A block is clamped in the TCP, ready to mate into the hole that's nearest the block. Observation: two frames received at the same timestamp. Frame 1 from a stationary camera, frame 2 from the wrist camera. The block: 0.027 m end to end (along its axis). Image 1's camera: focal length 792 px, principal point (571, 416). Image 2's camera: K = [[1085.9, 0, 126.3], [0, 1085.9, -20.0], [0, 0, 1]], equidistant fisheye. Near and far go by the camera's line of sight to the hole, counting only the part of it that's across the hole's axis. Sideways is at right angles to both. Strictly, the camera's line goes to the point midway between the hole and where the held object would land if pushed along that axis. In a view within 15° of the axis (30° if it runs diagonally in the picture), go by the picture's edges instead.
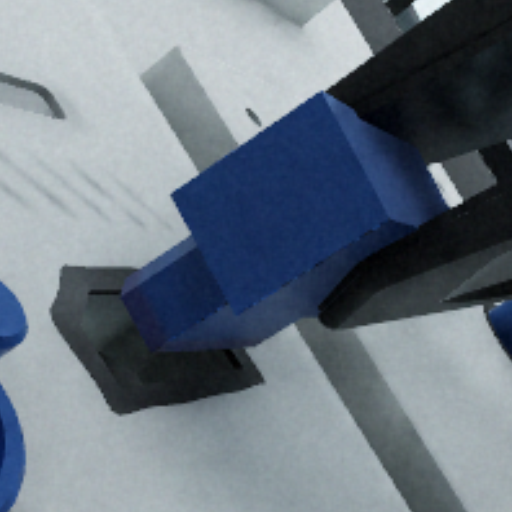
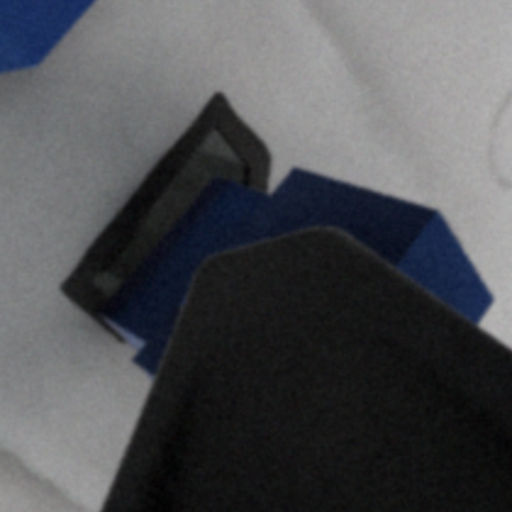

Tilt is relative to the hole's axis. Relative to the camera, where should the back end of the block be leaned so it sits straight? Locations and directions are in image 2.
Away from the camera

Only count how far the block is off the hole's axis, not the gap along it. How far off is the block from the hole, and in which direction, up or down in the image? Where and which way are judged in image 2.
3.1 mm down

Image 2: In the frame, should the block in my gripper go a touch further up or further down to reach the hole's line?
up
